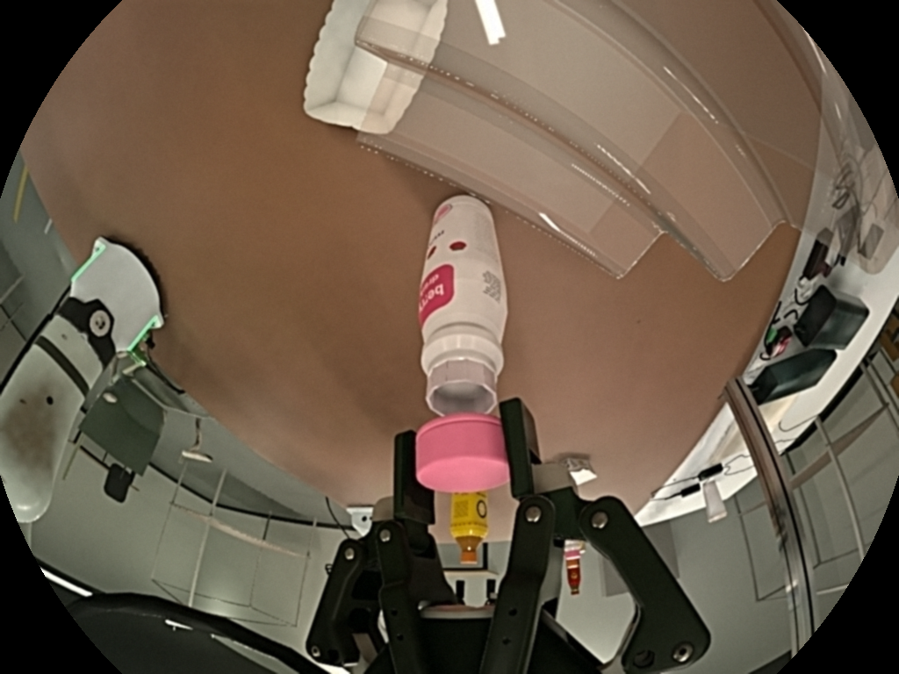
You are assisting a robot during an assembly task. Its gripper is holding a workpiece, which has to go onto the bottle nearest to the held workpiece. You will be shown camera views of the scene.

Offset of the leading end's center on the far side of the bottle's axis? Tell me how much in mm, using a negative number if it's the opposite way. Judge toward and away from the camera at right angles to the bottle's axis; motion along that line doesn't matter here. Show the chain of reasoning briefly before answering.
Leading end at (464, 436), bottle at (461, 401)
Gap along the axis ≈ 22.9 mm
Pushed straight on, it lands at (464, 391)
Its miss has a component of 9.5 px nearer to the camera
Scale that way ≈ 1.23 px/mm
Offset = 9.5 / 1.23 = 7.7 mm
Final answer: -7.7
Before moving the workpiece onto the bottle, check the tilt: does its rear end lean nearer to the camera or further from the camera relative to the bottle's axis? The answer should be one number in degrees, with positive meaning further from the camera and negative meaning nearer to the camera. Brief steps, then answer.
If it were straight, the workpiece would be seen about 62° from end-on
It's seen about 63° from end-on
Its rear end leans 63 - 62 = 1° further from the camera, so its leading end points nearer to the camera
Final answer: 1
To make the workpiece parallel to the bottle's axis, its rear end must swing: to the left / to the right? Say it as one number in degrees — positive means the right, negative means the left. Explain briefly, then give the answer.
Leading end at (464, 436)
10 mm back along its center line: (465, 457)
If it were straight, that would be at (463, 457)
The difference has a component of 1.8 px to the right
At about 2.52 px/mm, that's 1.8 / 2.52 = 0.7 mm
Its rear end leans asin(0.7 / 10) = 4° that way, so its leading end points to the left
Final answer: -4
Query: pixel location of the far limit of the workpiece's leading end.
(463, 455)
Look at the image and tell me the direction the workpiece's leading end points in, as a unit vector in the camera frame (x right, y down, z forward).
[-0.04, -0.70, 0.71]
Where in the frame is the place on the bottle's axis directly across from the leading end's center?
(461, 444)
